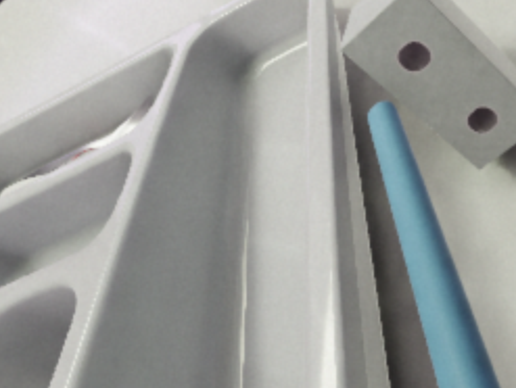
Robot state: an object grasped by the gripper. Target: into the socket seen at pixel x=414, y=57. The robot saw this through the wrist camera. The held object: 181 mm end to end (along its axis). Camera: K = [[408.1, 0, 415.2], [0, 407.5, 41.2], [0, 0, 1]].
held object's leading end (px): (381, 112)
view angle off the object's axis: 34°

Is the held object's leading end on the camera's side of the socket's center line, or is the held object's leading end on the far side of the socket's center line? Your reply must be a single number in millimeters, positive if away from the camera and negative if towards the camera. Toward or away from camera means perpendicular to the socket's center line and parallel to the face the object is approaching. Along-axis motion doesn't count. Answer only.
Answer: +8.5

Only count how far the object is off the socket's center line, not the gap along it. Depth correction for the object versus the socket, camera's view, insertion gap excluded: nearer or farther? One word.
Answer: nearer
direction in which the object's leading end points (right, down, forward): [-0.25, -0.39, 0.89]

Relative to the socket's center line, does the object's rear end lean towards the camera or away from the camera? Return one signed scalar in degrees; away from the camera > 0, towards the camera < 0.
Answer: 0
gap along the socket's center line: 15.0 mm
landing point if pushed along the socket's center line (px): (383, 83)
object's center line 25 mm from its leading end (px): (403, 179)
